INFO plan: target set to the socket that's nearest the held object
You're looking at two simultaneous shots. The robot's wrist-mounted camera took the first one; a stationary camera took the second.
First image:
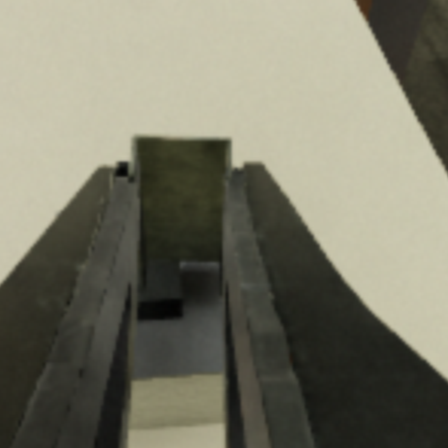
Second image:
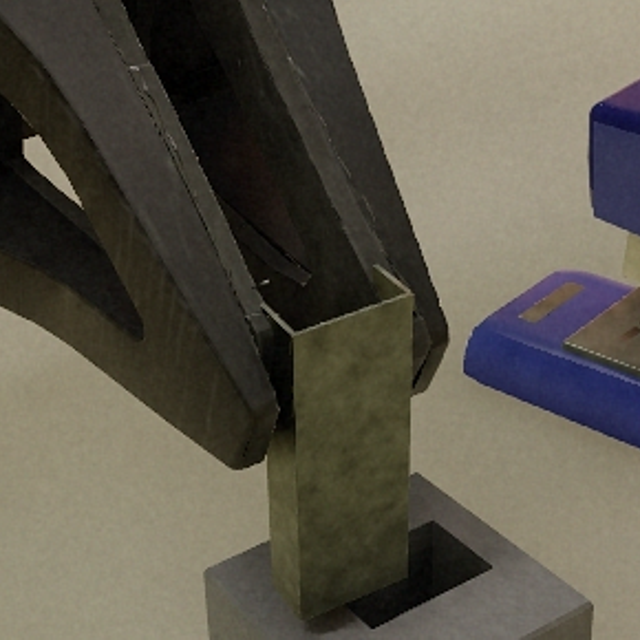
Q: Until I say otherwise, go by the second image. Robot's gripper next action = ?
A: Swing the held object's tail end 4.7° away from the viewer, pivoting on its leading end. Roll it 5.4° anticlockwise, as seen from its tail end. Shift the held object 6.3 mm to the right and 5.5 mm away from the viewer. Then slide it straight in.
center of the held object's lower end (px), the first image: (182, 276)
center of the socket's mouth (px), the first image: (129, 289)
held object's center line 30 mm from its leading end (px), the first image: (181, 173)
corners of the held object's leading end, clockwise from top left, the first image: (144, 256), (223, 259), (223, 297), (141, 293)
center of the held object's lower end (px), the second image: (340, 581)
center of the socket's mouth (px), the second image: (403, 572)
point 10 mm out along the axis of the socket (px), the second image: (403, 493)
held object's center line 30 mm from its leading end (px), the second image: (336, 336)
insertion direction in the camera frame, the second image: [0.11, 0.91, 0.40]
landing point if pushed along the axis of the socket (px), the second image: (340, 606)
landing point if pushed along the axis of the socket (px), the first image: (183, 283)
